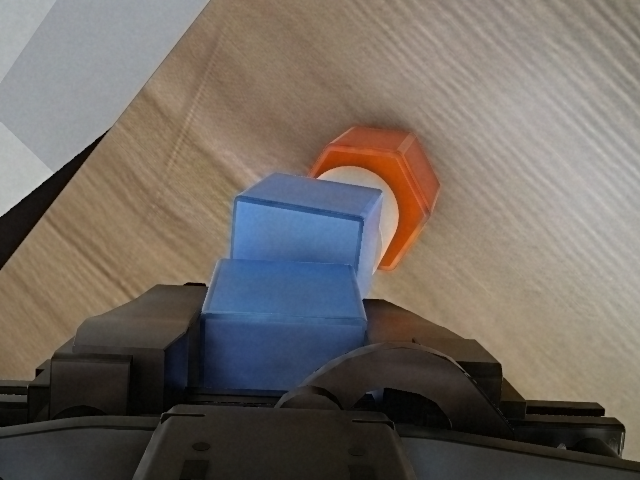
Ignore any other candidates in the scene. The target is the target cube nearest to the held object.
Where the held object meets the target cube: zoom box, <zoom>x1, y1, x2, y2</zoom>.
<zoom>150, 110, 510, 470</zoom>
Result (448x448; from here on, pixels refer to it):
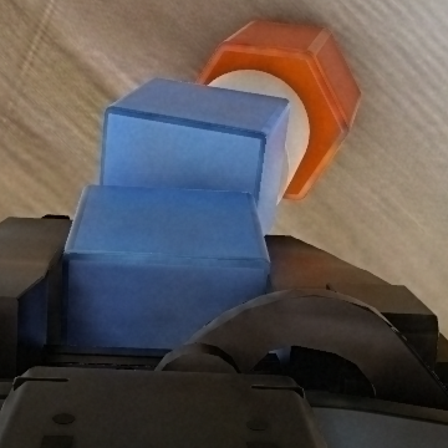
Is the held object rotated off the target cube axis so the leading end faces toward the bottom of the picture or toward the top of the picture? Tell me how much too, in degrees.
0 deg
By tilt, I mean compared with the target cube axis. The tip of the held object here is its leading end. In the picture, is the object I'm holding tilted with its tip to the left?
Yes
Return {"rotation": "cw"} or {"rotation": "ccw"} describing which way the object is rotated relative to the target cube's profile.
{"rotation": "ccw"}
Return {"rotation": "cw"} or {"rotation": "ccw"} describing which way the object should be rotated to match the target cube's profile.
{"rotation": "cw"}
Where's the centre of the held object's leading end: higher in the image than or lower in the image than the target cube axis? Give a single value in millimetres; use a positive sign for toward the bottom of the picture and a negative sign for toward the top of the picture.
10.5
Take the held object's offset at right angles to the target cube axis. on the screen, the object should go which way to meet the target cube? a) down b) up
b
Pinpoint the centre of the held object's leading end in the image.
[164, 265]
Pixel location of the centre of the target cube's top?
[176, 195]
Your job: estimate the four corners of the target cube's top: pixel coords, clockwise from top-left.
[102, 105], [269, 133], [248, 283], [91, 251]
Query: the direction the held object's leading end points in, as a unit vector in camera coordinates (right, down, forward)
[-0.04, -0.29, 0.96]
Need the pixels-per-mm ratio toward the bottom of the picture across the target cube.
5.3
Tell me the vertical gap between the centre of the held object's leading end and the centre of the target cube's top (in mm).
7.1
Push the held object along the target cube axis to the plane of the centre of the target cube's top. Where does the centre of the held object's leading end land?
[175, 250]
